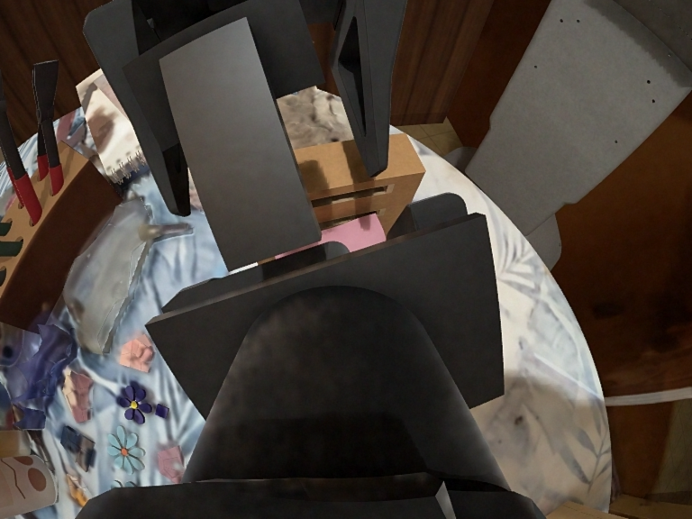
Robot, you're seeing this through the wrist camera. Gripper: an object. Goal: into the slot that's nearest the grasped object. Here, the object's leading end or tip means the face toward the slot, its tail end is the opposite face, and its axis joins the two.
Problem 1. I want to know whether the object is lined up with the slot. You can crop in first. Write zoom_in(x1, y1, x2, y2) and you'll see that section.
zoom_in(210, 160, 410, 360)
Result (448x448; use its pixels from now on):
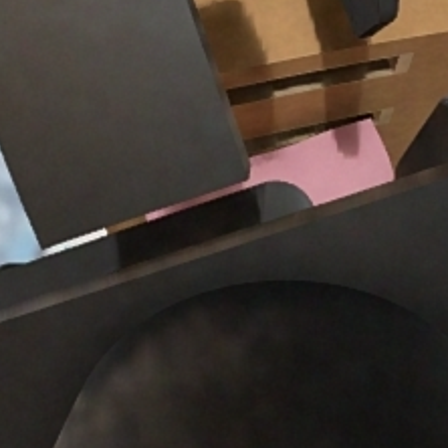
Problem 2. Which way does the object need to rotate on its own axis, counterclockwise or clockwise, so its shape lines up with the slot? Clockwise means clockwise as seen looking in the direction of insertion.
Clockwise
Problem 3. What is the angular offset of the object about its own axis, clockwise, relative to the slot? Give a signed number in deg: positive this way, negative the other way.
-14
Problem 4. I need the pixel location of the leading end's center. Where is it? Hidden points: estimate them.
(254, 157)
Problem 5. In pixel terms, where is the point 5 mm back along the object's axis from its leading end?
(259, 172)
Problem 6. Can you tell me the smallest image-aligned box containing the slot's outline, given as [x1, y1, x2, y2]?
[126, 110, 381, 180]
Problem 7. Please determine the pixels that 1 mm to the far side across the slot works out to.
1.6
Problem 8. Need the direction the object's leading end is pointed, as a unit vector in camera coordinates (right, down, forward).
[-0.27, -0.90, 0.34]
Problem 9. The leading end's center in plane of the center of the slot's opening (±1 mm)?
No
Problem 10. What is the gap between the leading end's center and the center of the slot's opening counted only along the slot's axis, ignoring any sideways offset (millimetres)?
4.7
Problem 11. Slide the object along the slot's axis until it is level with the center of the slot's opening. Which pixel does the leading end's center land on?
(250, 143)
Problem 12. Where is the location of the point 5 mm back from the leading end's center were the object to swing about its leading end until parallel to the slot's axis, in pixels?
(259, 172)
